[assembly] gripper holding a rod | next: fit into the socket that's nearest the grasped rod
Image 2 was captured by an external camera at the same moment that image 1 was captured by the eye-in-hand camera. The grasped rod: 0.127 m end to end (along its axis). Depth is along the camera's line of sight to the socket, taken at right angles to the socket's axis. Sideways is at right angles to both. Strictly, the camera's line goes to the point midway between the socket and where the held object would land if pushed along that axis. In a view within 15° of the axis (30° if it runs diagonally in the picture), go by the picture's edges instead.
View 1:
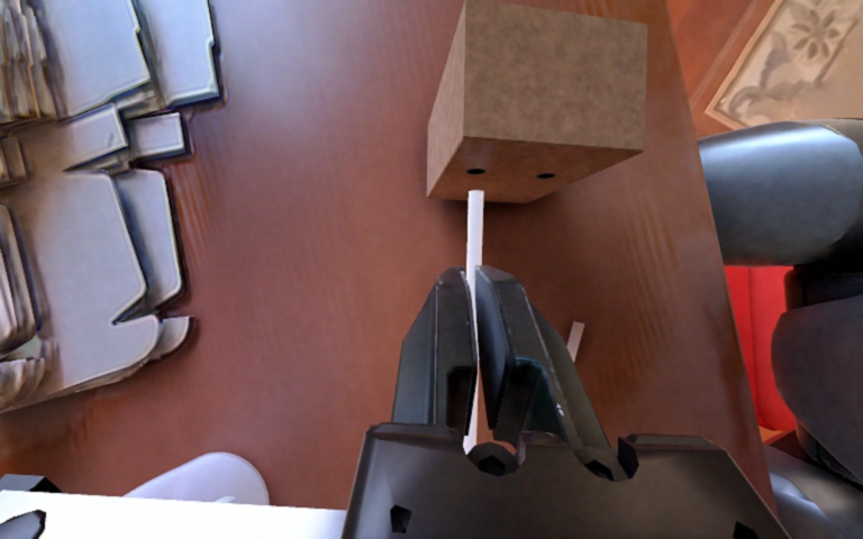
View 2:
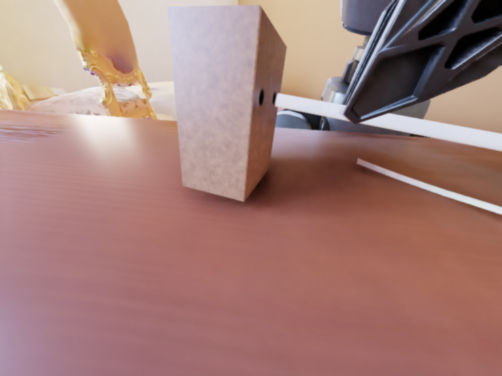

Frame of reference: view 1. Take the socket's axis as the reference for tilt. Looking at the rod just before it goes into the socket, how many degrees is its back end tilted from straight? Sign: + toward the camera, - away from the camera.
-4°

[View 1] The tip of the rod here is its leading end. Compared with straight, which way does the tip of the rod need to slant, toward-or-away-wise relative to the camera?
Away from the camera
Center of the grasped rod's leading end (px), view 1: x=476, y=191
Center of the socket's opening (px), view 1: x=476, y=171
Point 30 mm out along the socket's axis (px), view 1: x=474, y=258
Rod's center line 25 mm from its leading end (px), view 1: x=474, y=263
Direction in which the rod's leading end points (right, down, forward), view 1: [0.01, -1.00, -0.09]
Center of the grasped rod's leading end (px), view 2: x=277, y=99
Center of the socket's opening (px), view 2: x=261, y=97
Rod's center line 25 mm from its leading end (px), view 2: x=338, y=111
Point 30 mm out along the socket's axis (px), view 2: x=335, y=106
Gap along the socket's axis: 6.8 mm
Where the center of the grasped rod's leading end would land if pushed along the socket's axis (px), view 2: x=261, y=98
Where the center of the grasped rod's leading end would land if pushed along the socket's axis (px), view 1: x=476, y=171

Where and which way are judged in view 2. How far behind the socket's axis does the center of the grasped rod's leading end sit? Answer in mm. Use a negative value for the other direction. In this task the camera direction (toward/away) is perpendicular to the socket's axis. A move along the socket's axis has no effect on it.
+0.2

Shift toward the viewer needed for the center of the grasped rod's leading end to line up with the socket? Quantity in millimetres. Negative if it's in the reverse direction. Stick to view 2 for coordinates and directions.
+0.2

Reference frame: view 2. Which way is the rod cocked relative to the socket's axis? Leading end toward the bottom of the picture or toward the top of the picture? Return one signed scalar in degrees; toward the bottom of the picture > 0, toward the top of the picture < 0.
-4
